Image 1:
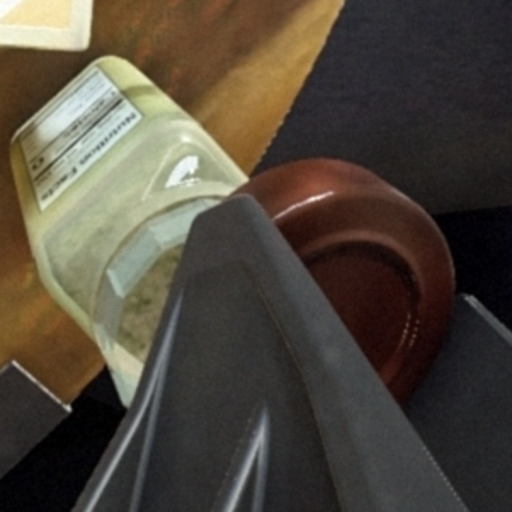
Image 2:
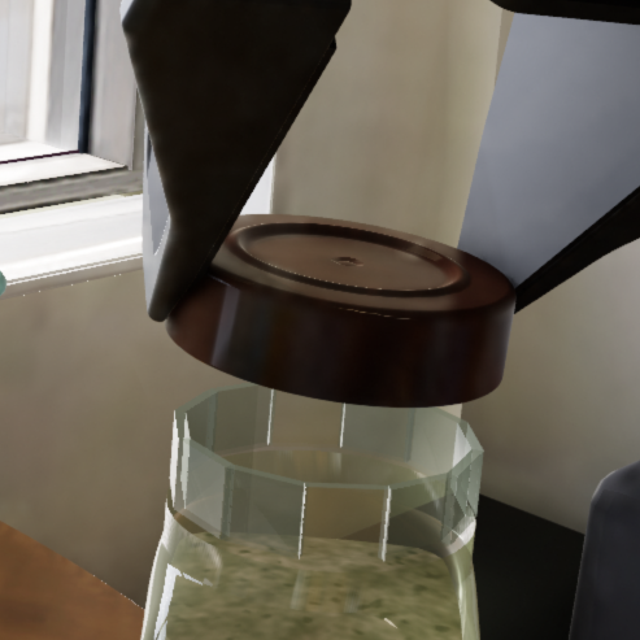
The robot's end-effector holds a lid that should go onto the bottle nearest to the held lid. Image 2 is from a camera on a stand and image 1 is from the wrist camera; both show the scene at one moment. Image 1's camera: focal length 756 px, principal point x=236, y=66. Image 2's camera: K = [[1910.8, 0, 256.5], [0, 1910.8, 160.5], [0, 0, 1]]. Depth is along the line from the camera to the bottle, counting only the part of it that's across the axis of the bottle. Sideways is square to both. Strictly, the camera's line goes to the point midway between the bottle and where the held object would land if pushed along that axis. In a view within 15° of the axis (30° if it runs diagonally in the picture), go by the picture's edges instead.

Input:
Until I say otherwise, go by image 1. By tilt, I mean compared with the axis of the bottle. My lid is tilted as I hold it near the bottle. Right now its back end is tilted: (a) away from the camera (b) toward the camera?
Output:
a
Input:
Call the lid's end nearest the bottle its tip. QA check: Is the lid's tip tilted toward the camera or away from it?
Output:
The tip is tilted 4° toward the camera.
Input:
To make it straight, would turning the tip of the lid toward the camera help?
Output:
No
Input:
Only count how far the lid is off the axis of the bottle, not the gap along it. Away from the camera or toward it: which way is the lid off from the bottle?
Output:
toward
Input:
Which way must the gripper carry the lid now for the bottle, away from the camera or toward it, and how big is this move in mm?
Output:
Away from the camera, 1.2 mm.
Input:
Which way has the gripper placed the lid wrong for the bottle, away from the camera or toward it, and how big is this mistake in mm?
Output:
Toward the camera, 1.2 mm.
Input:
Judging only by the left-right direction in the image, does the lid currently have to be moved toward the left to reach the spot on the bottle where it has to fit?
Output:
Yes
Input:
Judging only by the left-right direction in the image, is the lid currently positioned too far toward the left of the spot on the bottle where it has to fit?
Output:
No
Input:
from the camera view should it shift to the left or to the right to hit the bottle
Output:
to the left
